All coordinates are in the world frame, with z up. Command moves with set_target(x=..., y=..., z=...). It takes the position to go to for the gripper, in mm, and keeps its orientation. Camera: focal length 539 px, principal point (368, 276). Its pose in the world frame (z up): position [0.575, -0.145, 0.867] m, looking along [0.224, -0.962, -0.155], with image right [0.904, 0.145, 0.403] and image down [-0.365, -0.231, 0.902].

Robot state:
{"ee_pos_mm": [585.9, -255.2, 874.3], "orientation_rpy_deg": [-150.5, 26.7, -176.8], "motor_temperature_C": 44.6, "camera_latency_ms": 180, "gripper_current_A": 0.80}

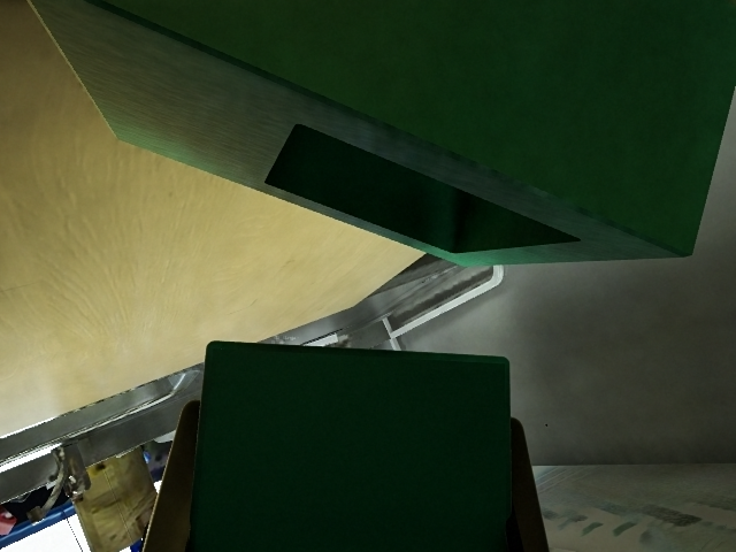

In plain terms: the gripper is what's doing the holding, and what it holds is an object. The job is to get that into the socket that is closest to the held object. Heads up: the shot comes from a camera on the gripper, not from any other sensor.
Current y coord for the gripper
-255.2
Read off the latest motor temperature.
44.6 C
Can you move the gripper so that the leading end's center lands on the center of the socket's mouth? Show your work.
Now at [585.9, -255.2, 874.3]
Move by [19.5, 10.9, -23.5]
x: 585.9 + 19.5 = 605.4
y: -255.2 + 10.9 = -244.3
z: 874.3 - 23.5 = 850.8
So: set_target(x=605.4, y=-244.3, z=850.8)
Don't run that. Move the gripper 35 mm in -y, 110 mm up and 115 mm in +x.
set_target(x=700.9, y=-290.2, z=984.3)
